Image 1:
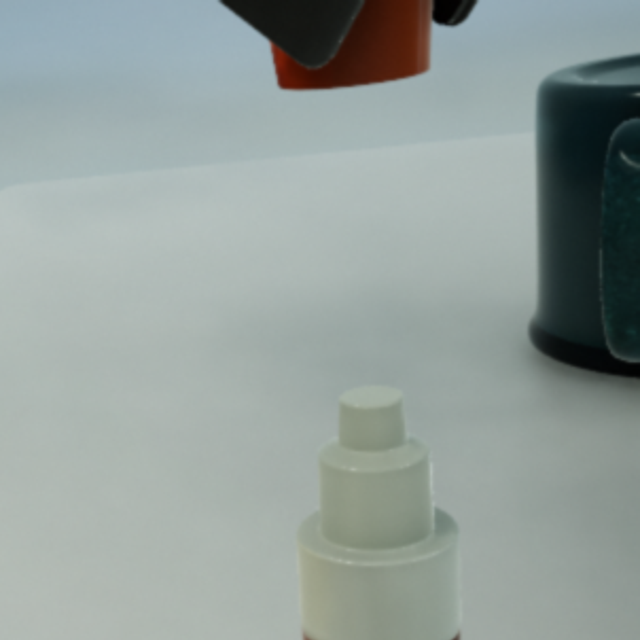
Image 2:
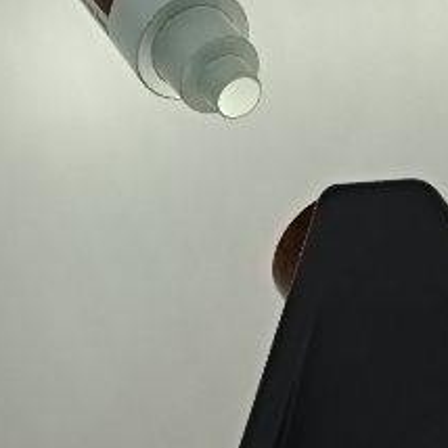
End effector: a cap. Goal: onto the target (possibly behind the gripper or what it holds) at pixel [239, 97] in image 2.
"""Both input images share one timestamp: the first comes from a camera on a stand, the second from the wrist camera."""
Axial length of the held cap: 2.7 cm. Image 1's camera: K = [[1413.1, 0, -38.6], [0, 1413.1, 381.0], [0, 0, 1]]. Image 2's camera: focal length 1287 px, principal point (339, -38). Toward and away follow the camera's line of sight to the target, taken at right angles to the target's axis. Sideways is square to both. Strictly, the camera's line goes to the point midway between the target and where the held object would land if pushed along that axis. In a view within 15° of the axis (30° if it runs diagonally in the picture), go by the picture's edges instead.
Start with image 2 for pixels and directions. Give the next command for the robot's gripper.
Move the cap 3.5 mm to the right and 3.3 mm away from the viewer. Then push it straight on.
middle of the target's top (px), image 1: (370, 394)
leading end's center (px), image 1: (353, 79)
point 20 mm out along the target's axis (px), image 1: (359, 208)
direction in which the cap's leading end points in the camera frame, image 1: [0.14, 0.95, 0.27]
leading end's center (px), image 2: (332, 247)
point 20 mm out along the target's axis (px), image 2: (314, 180)
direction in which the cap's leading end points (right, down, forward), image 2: [-0.49, -0.40, 0.77]
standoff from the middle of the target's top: 32.5 mm
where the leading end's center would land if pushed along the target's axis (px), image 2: (205, 101)
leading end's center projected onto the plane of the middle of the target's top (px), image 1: (370, 380)
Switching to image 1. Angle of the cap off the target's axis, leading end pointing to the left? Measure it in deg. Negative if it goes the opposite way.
0
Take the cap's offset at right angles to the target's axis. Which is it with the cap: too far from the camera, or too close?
Too far from the camera, 4.9 mm.
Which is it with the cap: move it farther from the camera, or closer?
Move it closer to the camera, 4.9 mm.
